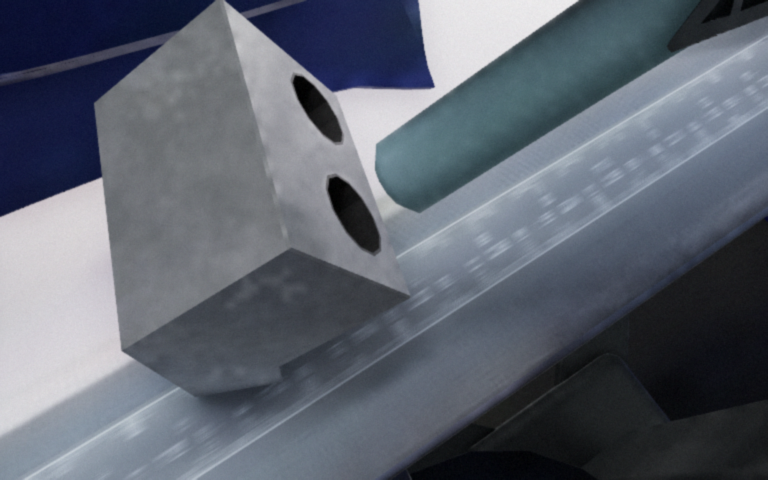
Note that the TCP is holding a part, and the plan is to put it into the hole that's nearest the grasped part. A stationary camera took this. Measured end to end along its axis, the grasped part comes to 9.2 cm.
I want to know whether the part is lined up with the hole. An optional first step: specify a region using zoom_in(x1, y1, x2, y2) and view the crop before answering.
zoom_in(210, 0, 630, 420)
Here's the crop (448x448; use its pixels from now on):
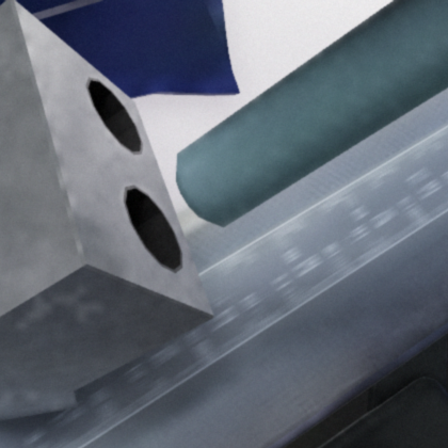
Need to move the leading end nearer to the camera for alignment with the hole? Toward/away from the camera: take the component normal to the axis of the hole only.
No
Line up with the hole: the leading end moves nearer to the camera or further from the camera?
Further
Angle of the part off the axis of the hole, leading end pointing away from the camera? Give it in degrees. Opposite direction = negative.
+4
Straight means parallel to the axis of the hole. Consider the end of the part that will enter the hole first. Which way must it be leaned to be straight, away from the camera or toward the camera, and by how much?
Toward the camera, 4°
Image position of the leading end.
(192, 195)
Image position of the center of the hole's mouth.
(154, 228)
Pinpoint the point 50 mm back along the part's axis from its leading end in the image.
(422, 45)
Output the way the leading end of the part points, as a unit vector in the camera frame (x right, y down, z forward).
[-0.79, 0.48, 0.39]
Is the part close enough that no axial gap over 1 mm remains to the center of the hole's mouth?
No
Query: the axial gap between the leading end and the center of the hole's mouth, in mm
12 mm
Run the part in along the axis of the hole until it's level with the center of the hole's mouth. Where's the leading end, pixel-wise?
(146, 224)
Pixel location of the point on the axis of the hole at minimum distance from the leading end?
(200, 200)
